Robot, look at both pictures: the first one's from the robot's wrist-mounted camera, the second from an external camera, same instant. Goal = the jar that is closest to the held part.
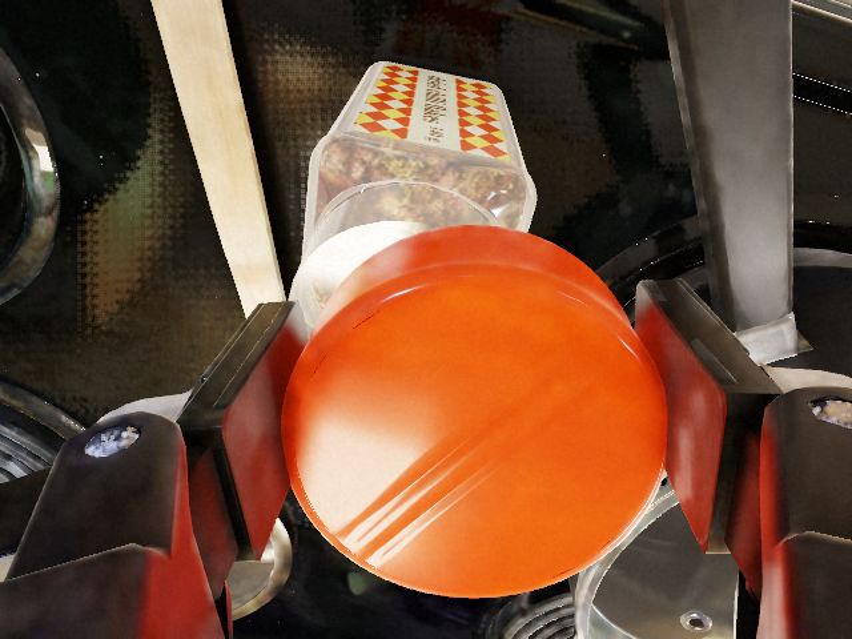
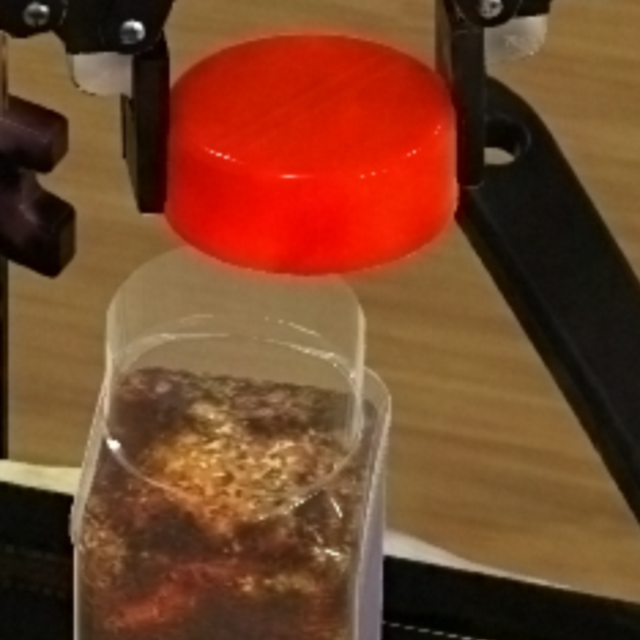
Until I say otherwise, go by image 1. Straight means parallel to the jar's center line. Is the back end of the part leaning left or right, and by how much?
Left, 2°

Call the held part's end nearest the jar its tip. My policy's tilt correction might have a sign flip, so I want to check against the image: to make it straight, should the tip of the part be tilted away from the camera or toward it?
The tip should be tilted toward the camera.

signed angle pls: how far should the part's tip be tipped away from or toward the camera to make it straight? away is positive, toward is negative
-11°

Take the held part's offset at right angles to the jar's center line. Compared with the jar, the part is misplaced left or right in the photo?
Right

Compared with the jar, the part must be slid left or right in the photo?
Left

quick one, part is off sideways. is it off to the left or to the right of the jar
to the right

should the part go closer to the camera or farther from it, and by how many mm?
farther from the camera, 7.0 mm

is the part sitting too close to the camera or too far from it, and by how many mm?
too close to the camera, 7.0 mm

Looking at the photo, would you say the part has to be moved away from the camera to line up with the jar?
Yes
